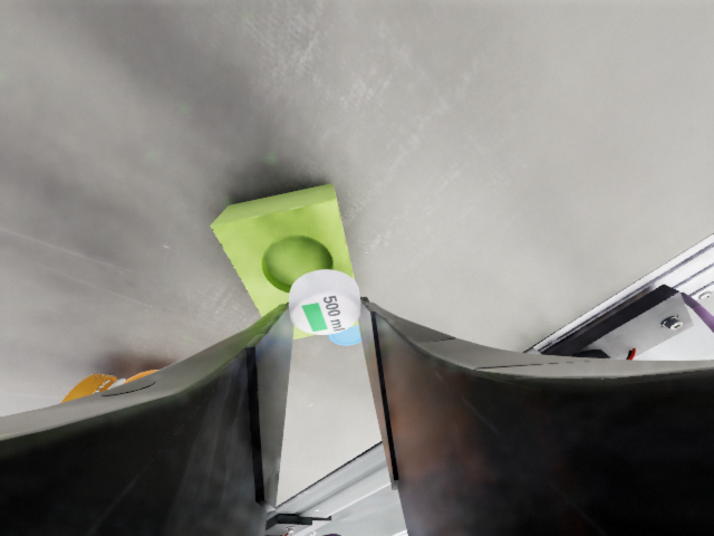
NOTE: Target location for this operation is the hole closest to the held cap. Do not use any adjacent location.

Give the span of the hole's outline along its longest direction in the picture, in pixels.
72

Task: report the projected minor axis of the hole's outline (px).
59

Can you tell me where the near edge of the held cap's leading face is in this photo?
(327, 269)

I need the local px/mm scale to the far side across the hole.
1.6

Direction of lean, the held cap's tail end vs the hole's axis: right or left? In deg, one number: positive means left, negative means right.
-1

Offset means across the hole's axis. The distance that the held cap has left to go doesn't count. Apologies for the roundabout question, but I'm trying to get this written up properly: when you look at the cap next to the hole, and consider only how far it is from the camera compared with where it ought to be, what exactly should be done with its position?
Move it closer to the camera

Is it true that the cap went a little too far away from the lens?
Yes

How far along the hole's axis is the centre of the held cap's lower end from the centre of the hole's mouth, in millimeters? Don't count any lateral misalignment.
16 mm

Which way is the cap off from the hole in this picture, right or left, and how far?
Right, 13 mm

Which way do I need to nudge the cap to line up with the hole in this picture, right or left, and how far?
Left, 13 mm

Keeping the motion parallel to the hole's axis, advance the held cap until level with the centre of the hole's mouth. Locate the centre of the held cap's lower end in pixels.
(324, 276)

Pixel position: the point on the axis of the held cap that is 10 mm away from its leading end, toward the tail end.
(325, 311)

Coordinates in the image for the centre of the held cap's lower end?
(325, 295)

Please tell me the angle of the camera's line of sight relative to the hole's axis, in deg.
33

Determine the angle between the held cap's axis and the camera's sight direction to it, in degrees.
48

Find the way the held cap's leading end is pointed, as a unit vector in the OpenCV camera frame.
[-0.13, -0.66, 0.74]

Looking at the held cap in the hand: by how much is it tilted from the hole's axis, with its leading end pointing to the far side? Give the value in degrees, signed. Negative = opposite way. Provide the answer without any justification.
-8

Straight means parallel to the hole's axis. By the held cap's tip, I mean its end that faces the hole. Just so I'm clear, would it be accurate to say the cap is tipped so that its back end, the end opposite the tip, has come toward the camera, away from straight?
No
